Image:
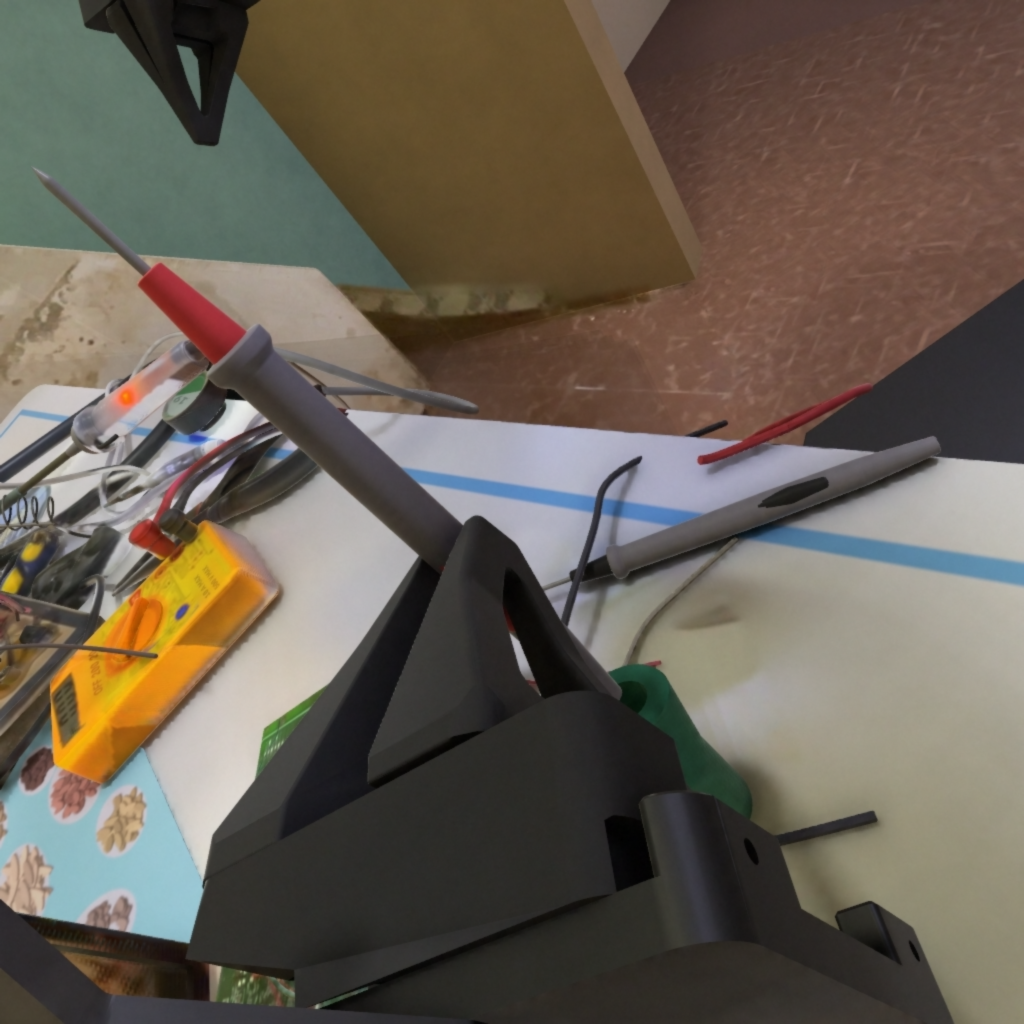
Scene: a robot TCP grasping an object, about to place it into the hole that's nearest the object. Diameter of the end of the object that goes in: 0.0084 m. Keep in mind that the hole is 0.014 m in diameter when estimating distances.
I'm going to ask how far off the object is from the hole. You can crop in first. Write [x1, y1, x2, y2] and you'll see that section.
[530, 650, 680, 800]
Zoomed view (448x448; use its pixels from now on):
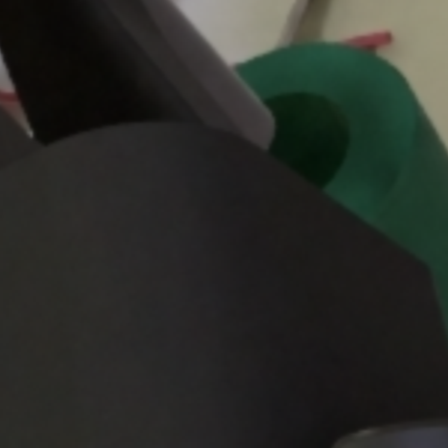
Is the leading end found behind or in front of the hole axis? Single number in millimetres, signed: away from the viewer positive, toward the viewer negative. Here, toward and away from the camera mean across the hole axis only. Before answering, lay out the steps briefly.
Leading end at (247, 140), hole at (275, 154)
Gap along the axis ≈ 7.4 mm
Pushed straight in, it lands at (284, 197)
Its miss has a component of 41.5 px toward the viewer
Scale that way ≈ 8.02 px/mm
Offset = 41.5 / 8.02 = 5.2 mm
So: -5.2
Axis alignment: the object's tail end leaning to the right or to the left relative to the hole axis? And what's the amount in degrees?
12° left
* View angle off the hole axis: 49°
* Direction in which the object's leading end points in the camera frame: [0.63, 0.63, 0.45]
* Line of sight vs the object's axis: 49°
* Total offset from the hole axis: 5.3 mm
